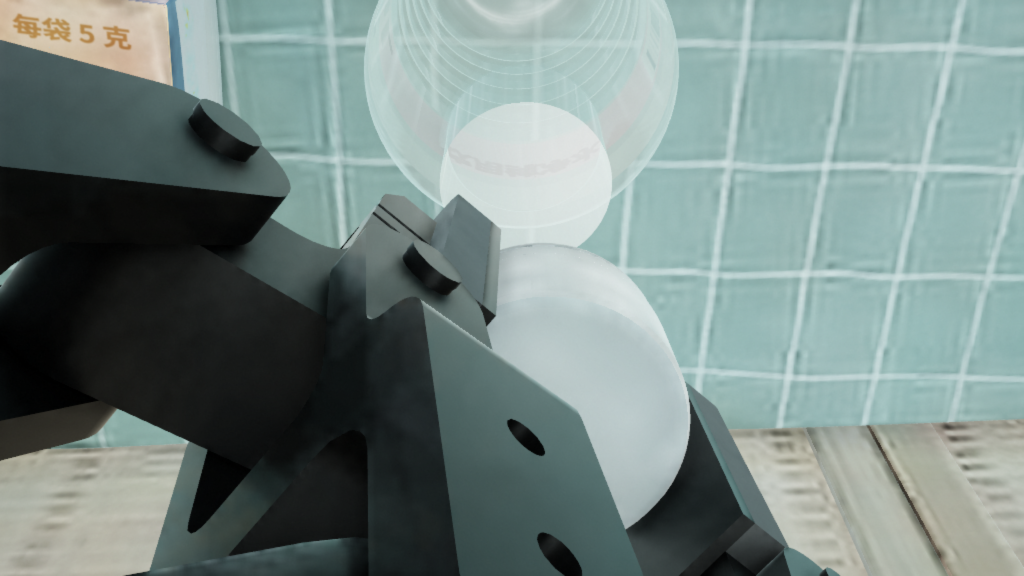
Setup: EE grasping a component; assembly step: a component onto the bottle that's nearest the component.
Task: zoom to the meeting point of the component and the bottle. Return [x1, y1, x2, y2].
[270, 40, 770, 540]
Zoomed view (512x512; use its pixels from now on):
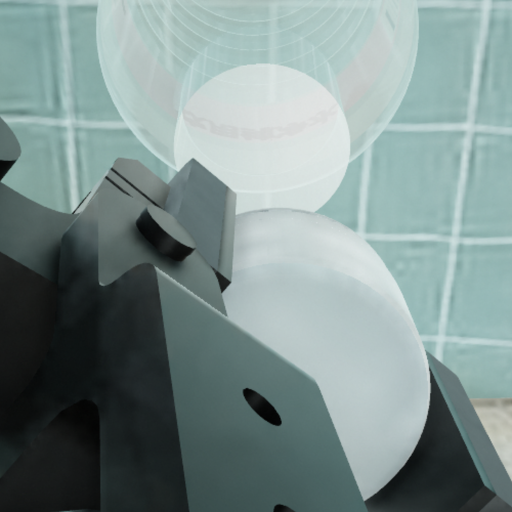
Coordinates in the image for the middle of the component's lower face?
(277,326)
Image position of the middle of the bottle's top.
(262,149)
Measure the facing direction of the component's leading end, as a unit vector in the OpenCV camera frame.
[-0.01, -0.30, 0.96]
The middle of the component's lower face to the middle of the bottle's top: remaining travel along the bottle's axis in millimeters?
31.3 mm
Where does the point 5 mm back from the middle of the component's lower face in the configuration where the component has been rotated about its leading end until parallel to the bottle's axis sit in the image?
(278,348)
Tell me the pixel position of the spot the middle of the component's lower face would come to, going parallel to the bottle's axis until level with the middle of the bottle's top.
(271,217)
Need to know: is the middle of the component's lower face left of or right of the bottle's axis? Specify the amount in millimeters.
Right, 0.9 mm
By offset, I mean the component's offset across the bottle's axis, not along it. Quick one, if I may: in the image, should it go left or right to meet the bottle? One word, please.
left
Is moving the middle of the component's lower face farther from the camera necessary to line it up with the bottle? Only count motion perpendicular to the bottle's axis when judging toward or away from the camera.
No
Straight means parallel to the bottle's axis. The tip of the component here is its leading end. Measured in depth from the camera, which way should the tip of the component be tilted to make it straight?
Toward the camera
